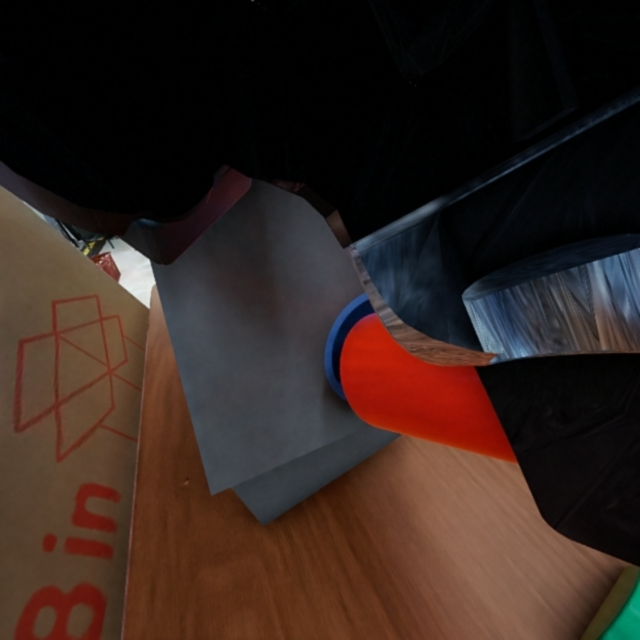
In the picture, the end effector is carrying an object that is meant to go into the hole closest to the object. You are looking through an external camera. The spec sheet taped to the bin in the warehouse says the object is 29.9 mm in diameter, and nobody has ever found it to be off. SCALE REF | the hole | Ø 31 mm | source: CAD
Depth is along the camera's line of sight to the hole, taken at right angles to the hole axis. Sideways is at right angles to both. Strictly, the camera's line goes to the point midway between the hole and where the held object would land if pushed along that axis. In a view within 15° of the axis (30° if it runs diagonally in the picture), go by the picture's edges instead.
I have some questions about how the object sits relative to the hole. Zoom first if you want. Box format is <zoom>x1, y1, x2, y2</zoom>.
<zoom>260, 220, 520, 480</zoom>
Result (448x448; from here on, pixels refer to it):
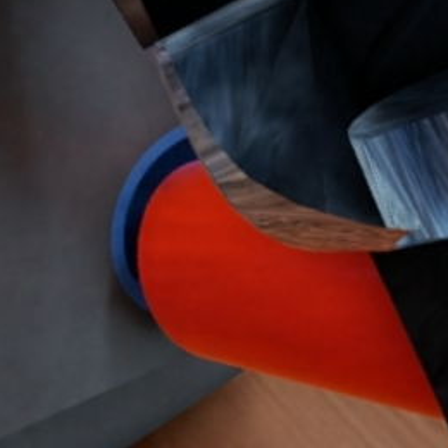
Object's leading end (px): [215, 256]
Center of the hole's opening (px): [204, 221]
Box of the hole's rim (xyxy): [123, 131, 272, 306]
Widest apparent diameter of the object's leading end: 198 px
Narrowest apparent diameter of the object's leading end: 147 px
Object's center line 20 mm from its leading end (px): [334, 255]
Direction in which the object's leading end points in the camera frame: [-0.50, 0.15, 0.85]
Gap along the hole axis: 7.2 mm
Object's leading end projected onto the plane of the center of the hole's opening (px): [187, 239]

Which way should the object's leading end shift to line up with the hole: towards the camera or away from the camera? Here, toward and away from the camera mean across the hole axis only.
Away

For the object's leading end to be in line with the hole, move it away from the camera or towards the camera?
Away

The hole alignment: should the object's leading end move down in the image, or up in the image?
Up

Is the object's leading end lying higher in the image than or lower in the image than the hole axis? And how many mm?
Lower, 4.0 mm
